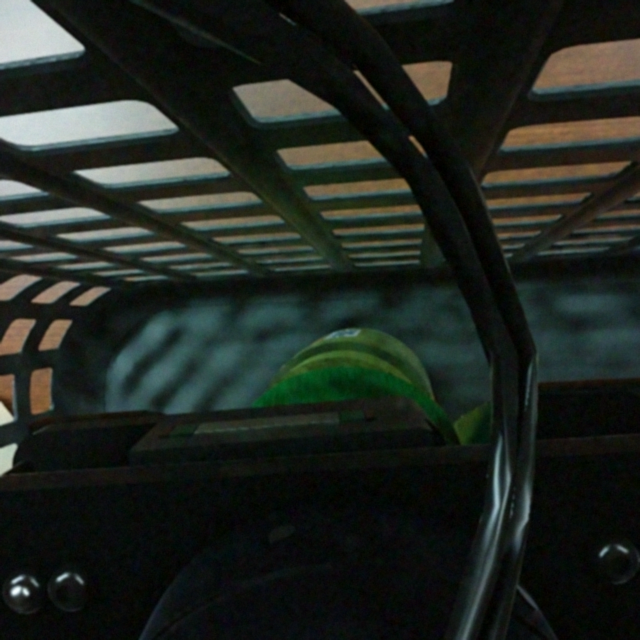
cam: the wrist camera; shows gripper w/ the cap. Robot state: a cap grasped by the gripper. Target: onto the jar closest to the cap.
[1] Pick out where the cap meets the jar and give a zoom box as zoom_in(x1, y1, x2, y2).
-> zoom_in(150, 290, 500, 640)
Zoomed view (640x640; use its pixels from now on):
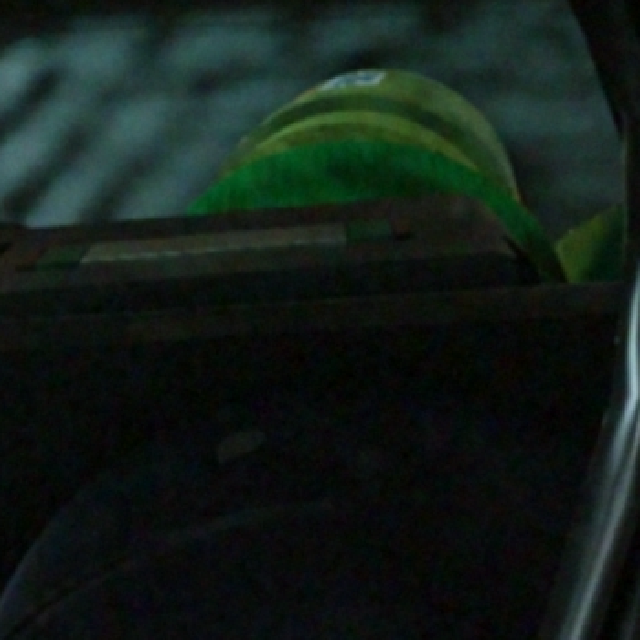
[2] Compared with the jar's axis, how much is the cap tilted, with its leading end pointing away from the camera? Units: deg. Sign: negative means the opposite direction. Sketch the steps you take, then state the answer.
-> Leading end at [354, 334]
10 mm back along its center line: [356, 376]
If it were straight, that would be at [347, 358]
The difference has a component of 15.5 px away from the camera
At about 6.6 px/mm, that's 15.5 / 6.6 = 2.3 mm
Its tail end leans asin(2.3 / 10) = 13° that way, so its leading end points toward the camera
=> -13
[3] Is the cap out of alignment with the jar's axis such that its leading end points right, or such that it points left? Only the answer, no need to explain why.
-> Left
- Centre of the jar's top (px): [347, 288]
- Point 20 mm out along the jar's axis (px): [332, 325]
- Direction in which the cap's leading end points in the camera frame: [0.02, -0.35, 0.94]
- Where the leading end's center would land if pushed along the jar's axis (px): [369, 289]
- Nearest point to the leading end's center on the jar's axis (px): [329, 333]
